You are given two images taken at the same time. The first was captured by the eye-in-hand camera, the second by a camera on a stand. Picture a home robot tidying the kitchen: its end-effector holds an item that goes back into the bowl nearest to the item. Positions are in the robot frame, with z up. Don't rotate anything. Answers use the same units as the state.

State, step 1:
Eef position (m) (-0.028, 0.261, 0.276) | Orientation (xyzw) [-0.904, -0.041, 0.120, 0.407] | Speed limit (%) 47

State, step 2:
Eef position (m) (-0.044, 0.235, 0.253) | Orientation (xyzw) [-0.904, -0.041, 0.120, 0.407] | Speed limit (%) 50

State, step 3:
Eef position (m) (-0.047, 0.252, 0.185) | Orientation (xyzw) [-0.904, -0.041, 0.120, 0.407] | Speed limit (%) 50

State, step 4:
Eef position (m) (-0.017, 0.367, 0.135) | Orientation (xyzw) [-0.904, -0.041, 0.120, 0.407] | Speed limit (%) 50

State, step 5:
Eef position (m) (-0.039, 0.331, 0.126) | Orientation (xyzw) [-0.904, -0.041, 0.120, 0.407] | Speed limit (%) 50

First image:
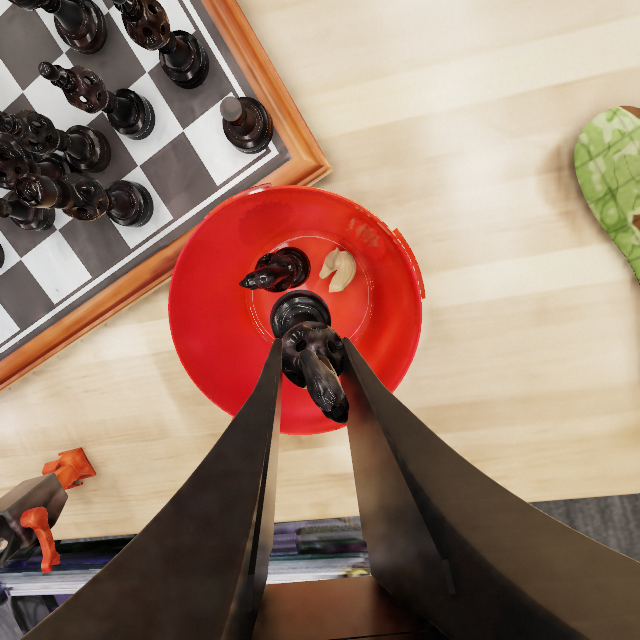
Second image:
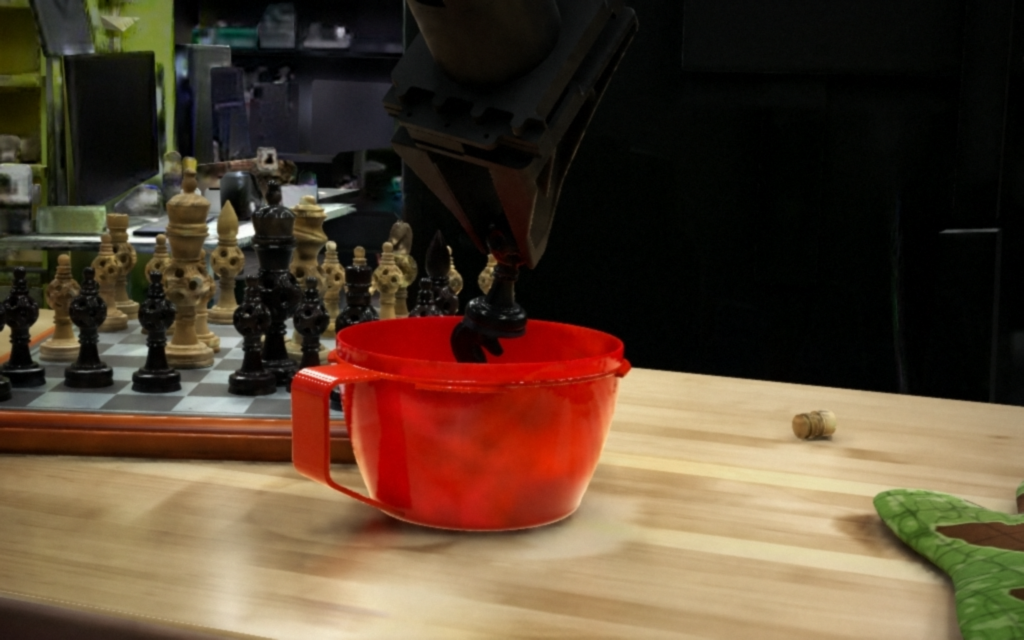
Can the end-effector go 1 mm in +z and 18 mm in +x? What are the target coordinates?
(-0.021, 0.331, 0.127)
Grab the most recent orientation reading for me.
[-0.904, -0.041, 0.120, 0.407]
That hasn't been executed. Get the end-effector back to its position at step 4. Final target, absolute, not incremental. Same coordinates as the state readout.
(-0.017, 0.367, 0.135)
